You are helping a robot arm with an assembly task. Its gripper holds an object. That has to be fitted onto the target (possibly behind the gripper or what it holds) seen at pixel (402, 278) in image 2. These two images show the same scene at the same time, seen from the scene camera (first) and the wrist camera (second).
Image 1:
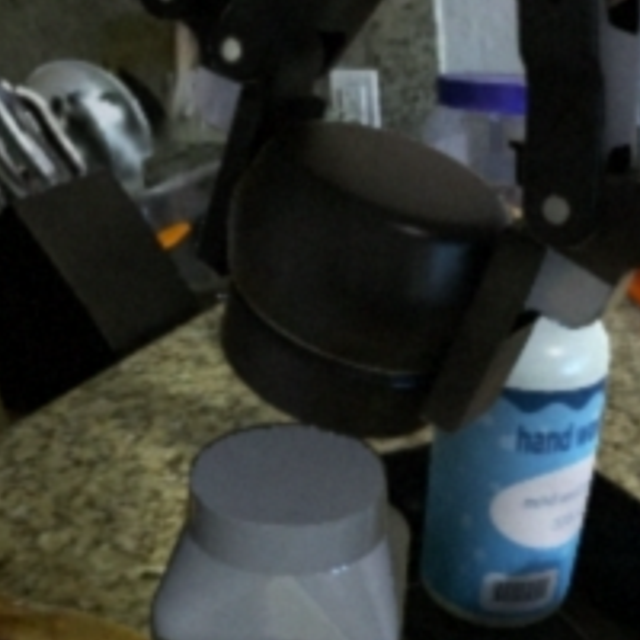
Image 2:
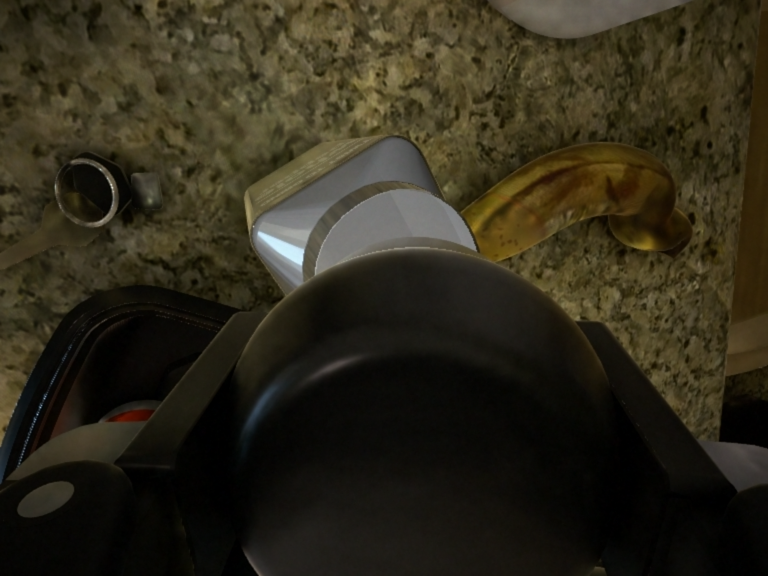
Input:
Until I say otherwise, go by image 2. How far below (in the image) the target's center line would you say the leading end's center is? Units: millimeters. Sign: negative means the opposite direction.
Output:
+9.4
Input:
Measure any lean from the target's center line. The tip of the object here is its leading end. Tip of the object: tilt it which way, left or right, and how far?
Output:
20.3° to the left
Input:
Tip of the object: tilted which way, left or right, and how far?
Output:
20.3° to the right
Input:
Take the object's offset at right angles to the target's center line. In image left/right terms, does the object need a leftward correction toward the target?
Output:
No
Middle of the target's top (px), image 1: (287, 468)
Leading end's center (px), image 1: (333, 359)
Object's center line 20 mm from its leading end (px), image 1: (362, 274)
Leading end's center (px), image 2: (414, 355)
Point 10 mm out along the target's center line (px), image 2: (417, 289)
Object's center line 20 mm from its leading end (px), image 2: (414, 408)
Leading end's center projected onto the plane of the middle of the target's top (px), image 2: (381, 318)
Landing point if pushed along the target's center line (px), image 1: (333, 458)
